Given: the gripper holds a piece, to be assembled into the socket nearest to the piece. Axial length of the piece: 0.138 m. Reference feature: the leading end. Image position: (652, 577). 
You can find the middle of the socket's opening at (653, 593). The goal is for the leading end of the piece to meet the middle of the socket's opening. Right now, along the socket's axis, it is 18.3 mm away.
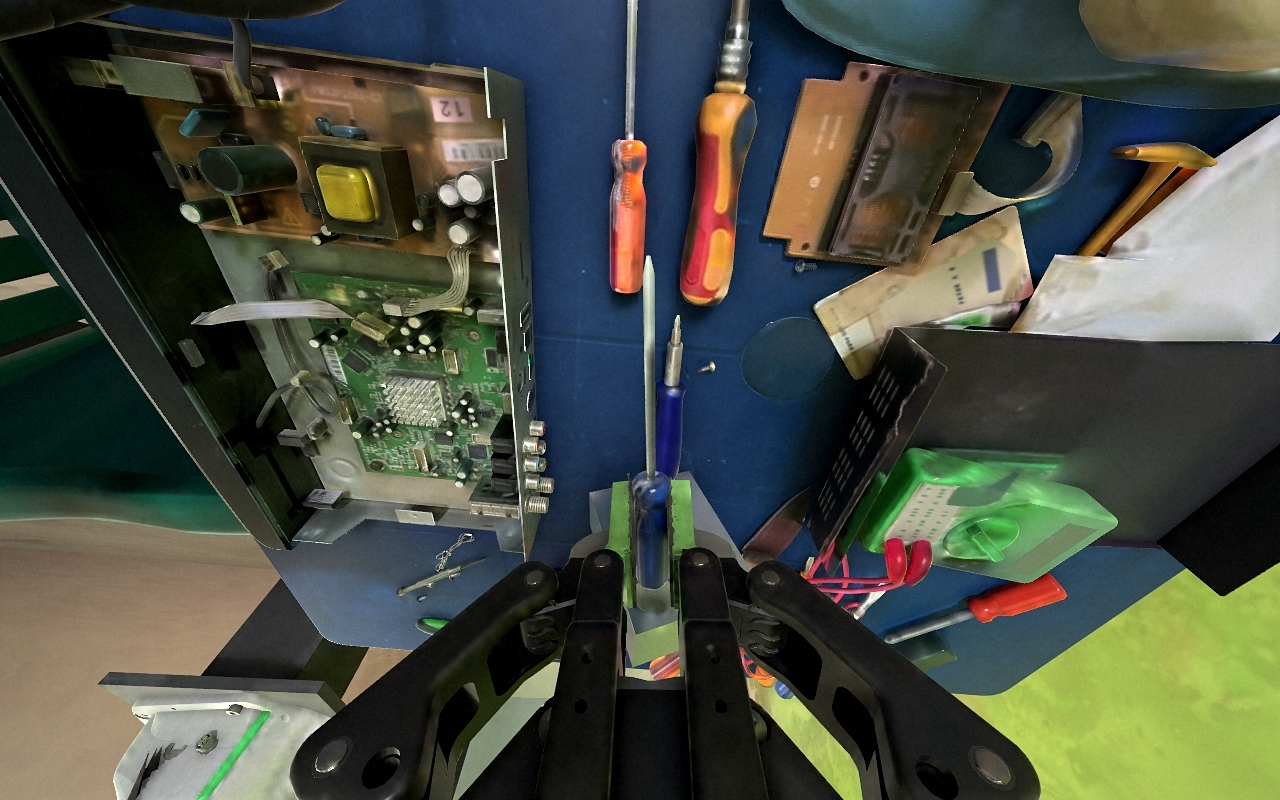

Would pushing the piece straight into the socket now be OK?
Not yet. Swing the piece's tail end 5° to the right, pivoting on its leading end. Move the piece 1.5 mm to the right and 3.1 mm away from the viewer. Then guide it straight in.
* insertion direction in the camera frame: [-0.05, 0.83, 0.56]
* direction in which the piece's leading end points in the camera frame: [0.02, 0.84, 0.55]
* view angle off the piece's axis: 33°
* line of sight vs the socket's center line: 30°
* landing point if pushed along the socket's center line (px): (649, 599)
